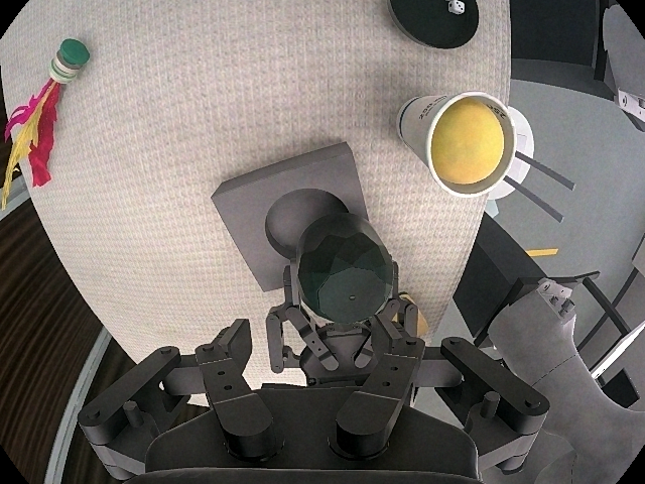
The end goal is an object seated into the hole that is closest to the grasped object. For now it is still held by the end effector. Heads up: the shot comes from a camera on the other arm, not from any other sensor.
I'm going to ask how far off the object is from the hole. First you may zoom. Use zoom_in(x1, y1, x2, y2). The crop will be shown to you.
zoom_in(230, 160, 470, 400)
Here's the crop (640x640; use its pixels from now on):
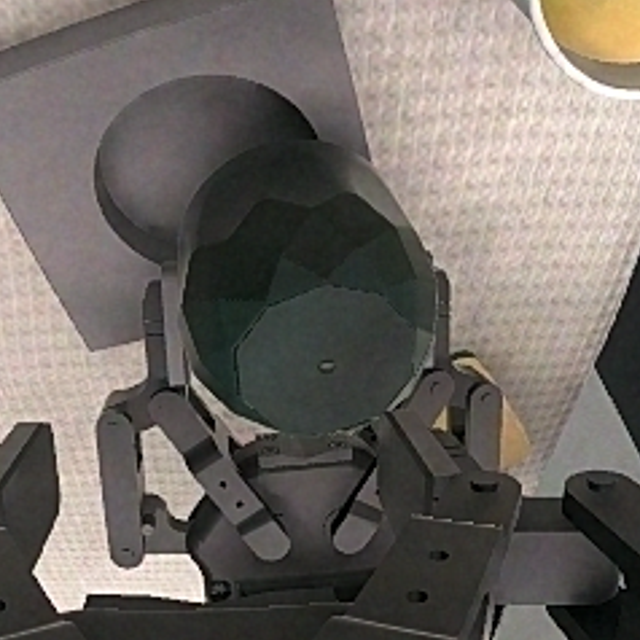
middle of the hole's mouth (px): (210, 183)
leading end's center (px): (294, 249)
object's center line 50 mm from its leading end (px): (316, 331)
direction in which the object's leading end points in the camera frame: [-0.06, -0.40, 0.92]
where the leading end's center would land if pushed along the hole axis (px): (289, 225)
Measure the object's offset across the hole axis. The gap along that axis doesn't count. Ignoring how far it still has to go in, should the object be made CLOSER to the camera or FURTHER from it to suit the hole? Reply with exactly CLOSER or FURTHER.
CLOSER
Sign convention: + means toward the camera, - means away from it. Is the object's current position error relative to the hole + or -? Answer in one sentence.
The error is -.
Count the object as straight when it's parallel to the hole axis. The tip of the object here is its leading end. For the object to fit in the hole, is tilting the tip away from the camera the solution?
No
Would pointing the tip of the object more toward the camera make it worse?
No
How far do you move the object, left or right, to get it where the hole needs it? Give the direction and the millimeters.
25.2 mm left
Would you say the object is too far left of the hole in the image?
No
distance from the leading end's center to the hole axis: 32.3 mm
